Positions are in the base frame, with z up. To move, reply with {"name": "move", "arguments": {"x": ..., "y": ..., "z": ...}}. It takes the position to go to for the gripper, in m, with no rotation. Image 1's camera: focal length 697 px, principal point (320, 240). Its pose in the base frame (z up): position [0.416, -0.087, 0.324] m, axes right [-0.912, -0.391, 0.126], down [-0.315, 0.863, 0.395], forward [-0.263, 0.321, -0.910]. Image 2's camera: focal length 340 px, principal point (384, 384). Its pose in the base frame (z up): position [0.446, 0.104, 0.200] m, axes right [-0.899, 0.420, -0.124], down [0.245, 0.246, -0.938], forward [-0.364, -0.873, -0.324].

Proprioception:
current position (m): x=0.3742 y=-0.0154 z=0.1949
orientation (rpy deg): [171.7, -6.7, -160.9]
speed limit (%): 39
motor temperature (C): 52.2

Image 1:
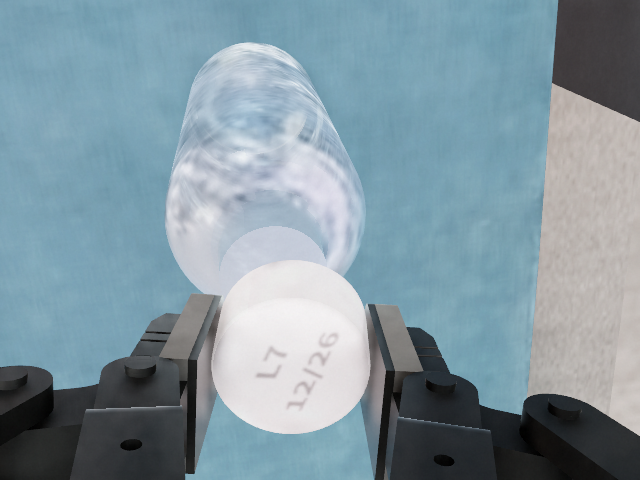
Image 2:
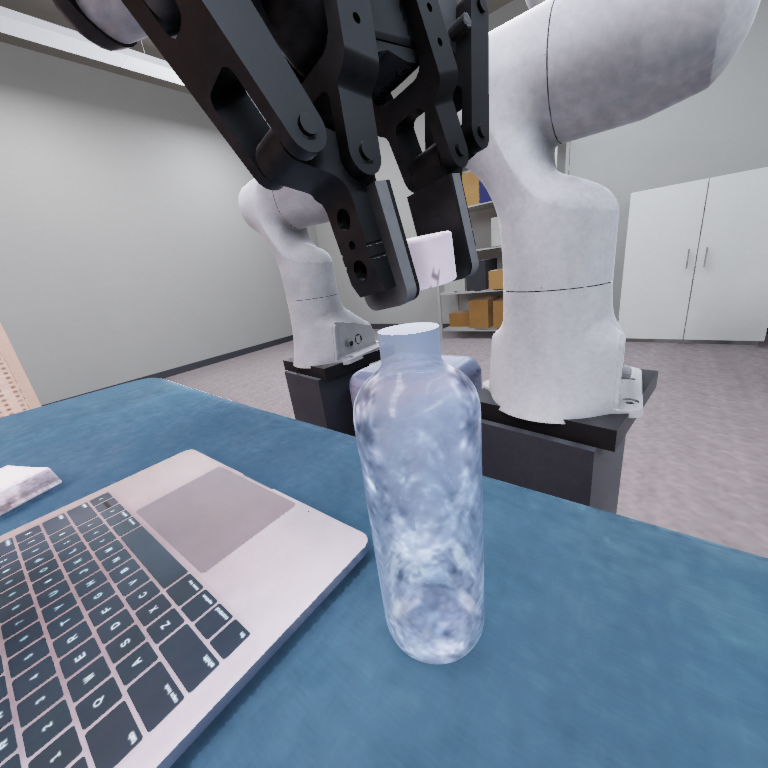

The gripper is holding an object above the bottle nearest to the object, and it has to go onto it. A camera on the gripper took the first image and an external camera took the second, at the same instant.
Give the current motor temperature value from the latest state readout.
52.2 C
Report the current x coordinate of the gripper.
0.3742
